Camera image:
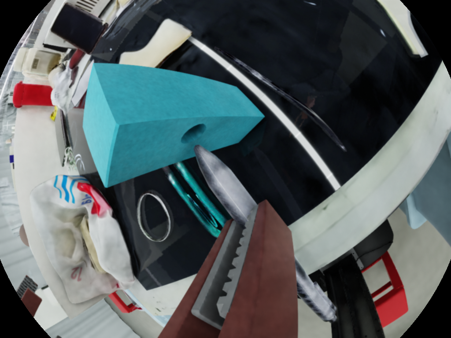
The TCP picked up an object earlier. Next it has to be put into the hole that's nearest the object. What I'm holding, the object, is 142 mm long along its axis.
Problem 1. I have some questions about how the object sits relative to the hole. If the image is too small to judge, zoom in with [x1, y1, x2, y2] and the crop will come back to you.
[150, 100, 270, 220]
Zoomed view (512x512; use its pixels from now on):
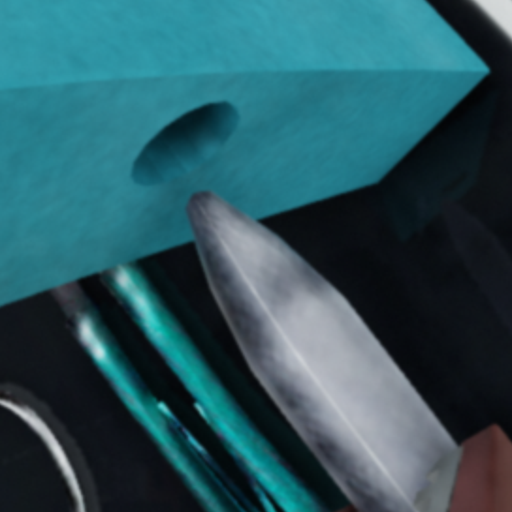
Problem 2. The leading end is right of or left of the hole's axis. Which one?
Left
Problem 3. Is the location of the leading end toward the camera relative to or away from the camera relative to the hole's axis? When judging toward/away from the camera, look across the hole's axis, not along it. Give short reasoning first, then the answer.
Leading end at (191, 192), hole at (187, 145)
Gap along the axis ≈ 1.7 mm
Pushed straight in, it lands at (181, 178)
Its miss has a component of 23.7 px away from the camera
Scale that way ≈ 4.25 px/mm
Offset = 23.7 / 4.25 = 5.6 mm
Answer: Away
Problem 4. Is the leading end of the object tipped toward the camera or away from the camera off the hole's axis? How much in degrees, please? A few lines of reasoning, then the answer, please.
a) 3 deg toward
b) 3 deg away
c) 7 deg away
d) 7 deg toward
If it were straight, the object would be seen about 70° from end-on
It's seen about 77° from end-on
Its tail end leans 77 - 70 = 7° away from the camera, so its leading end points toward the camera
Answer: d
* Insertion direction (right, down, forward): [-0.61, -0.78, 0.13]
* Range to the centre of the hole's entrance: 6.2 cm
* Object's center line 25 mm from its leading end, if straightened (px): (360, 412)
